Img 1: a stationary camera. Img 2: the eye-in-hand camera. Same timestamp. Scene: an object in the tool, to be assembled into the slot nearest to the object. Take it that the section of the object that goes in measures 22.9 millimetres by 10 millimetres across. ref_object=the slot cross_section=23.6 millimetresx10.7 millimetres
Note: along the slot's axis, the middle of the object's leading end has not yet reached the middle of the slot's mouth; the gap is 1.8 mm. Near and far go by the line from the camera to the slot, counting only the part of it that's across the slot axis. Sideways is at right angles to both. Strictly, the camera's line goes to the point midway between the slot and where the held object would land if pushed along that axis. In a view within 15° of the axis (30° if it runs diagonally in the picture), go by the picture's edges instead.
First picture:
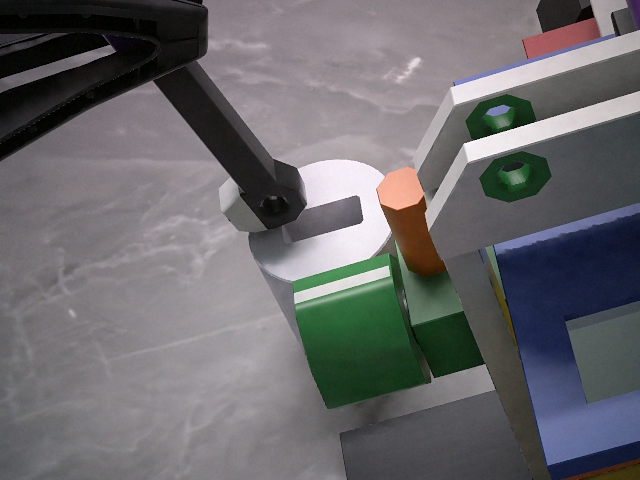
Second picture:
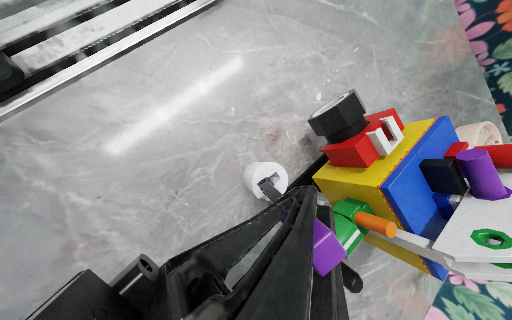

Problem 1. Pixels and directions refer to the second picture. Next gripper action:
Tilt the object's rear end 8 deg up in the image and 5 deg away from the camera, pivoting on its leading end. Move the object 7.5 mm up in the image and 9.8 mm away from the camera. Then push it straight in.
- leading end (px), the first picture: [280, 214]
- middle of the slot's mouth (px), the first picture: [321, 219]
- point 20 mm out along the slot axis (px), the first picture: [301, 176]
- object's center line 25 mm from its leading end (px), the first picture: [239, 164]
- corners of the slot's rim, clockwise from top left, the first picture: [280, 216], [359, 194], [364, 222], [284, 244]
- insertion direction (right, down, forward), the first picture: [0.28, 0.59, 0.76]
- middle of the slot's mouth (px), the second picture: [271, 181]
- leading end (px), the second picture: [261, 184]
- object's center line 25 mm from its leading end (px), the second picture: [267, 191]
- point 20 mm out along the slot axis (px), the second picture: [278, 183]
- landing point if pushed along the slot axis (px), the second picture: [261, 184]
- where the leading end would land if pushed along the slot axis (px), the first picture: [281, 218]
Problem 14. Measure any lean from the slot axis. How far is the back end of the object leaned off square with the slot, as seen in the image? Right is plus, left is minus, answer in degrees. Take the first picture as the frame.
-9°
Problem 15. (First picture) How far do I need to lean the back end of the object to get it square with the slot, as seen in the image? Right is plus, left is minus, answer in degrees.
9°
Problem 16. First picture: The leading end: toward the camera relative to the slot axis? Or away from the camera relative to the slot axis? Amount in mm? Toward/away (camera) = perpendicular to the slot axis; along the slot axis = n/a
7.1 mm away
